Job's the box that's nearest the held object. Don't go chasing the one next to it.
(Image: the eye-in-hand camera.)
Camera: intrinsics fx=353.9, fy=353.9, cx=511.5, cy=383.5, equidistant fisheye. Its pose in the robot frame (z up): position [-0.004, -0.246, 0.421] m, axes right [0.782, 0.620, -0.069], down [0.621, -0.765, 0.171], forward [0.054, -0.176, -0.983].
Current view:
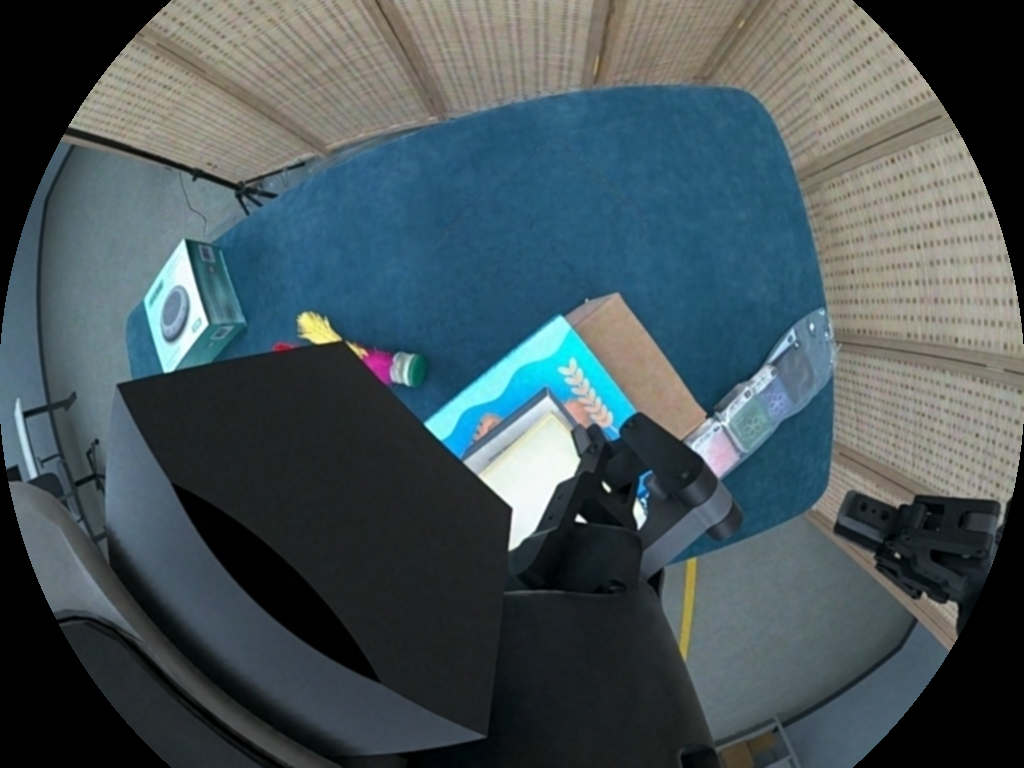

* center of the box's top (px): (561, 502)
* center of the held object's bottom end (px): (550, 495)
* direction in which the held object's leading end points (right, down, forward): [0.05, -0.18, 0.98]
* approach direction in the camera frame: [0.07, -0.17, 0.98]
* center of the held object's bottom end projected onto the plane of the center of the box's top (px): (550, 493)
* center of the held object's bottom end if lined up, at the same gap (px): (561, 504)
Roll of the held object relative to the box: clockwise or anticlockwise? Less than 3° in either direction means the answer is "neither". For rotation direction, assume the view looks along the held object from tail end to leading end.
anticlockwise
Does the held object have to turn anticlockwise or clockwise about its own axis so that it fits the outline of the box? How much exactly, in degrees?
clockwise, 5°
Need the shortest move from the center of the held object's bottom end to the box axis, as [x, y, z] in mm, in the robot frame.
[8.6, -0.2, 0.0]
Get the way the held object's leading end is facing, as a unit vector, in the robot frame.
[-0.02, -0.01, -1.00]
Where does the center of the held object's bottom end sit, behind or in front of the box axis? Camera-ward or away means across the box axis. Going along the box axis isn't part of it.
in front
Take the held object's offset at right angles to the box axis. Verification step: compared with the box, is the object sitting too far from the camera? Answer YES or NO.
NO
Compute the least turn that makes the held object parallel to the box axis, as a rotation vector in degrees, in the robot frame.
[0, -1, 0]
